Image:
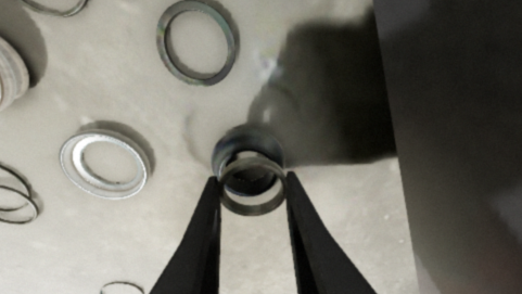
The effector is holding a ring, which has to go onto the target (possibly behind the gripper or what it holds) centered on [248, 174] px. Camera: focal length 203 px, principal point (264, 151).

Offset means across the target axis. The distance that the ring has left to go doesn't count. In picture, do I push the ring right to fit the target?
No

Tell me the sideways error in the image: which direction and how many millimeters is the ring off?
Right, 2.1 mm

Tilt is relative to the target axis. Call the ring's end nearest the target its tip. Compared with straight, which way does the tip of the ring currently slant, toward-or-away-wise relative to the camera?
Toward the camera

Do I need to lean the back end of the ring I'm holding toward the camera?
Yes.

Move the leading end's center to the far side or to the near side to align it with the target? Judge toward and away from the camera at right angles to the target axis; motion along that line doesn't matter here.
far side
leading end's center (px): (252, 184)
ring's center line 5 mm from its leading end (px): (253, 191)
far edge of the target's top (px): (249, 198)
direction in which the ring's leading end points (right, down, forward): [-0.09, -0.52, 0.85]
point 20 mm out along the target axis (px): (249, 195)
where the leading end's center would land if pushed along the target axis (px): (252, 168)
